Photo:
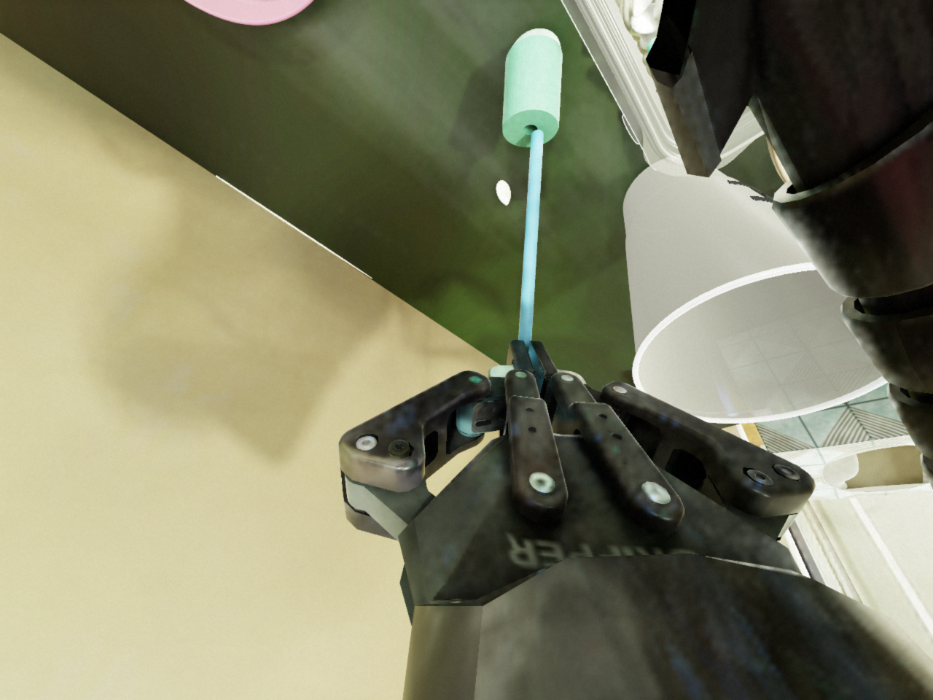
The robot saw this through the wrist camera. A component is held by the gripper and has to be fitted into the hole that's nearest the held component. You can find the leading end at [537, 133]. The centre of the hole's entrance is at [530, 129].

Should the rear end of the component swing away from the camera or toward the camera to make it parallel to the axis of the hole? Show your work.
If it were straight, the component would be seen about 56° from end-on
It's seen about 50° from end-on
Its rear end leans 56 - 50 = 6° toward the camera, so its leading end points away from the camera
=> away

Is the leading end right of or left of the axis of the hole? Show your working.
Leading end at [537, 133], hole at [530, 129]
Gap along the axis ≈ 2.1 mm
Pushed straight in, it lands at [537, 129]
Its miss has a component of 7.7 px right
Scale that way ≈ 1.82 px/mm
Offset = 7.7 / 1.82 = 4.2 mm
=> right

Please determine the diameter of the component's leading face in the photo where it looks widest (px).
13 px

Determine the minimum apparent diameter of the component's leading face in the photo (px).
9 px

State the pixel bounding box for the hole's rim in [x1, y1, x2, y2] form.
[522, 124, 537, 134]

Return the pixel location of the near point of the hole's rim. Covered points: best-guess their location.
[530, 124]

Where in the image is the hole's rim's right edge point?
[537, 129]

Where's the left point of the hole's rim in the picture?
[522, 130]

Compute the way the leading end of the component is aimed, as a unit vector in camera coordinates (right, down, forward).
[0.08, -0.99, 0.10]
